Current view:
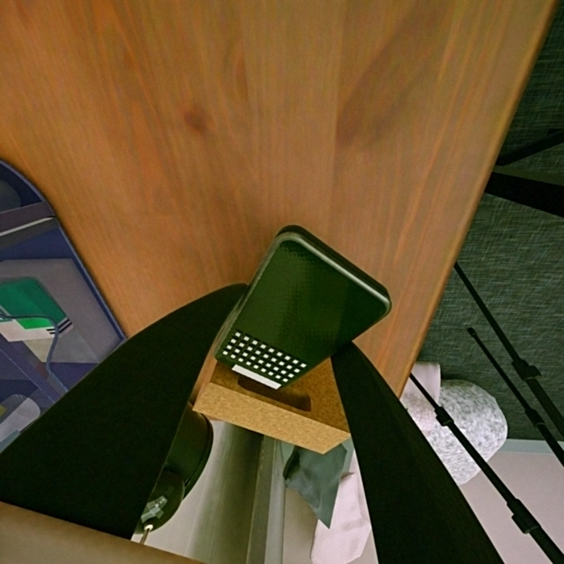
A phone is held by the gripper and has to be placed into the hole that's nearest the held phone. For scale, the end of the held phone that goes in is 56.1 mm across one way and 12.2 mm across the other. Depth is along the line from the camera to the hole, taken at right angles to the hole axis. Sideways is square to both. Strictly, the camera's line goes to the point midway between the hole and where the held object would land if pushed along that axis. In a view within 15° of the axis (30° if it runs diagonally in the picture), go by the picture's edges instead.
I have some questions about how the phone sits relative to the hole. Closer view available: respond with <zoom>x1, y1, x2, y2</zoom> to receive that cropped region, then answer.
<zoom>100, 230, 380, 510</zoom>
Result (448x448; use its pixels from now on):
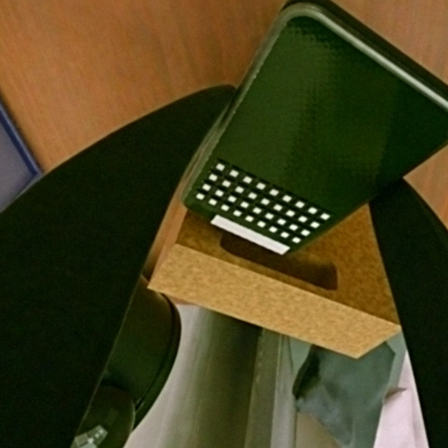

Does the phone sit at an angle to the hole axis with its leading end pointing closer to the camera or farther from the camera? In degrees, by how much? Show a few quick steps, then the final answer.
Leading end at x=239, y=222
50 mm back along its center line: x=292, y=159
If it were straight, that would be at x=296, y=147
The difference has a component of 10.4 px closer to the camera
At about 1.8 px/mm, that's 10.4 / 1.8 = 5.8 mm
Its tail end leans asin(5.8 / 50) = 7° that way, so its leading end points farther from the camera
=> farther, 7°

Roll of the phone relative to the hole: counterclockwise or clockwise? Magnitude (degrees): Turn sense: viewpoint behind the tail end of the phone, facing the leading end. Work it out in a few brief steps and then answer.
Across its leading end, its midline runs from x=188, y=200 to x=288, y=244
Matched to the hole, that would run from x=186, y=202 to x=289, y=241
So it's rolled about 3° clockwise
=> clockwise, 3°

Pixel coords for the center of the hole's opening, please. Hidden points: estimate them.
x=281, y=257

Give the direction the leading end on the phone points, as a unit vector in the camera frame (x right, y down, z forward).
[-0.45, 0.66, 0.60]

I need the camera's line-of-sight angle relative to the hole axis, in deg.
40°

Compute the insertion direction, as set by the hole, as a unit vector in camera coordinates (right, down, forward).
[-0.47, 0.72, 0.50]

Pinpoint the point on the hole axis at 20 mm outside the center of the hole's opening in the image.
x=304, y=233

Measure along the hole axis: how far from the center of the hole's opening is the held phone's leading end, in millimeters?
8.8 mm

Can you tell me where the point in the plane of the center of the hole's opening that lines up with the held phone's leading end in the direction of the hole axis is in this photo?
x=231, y=233
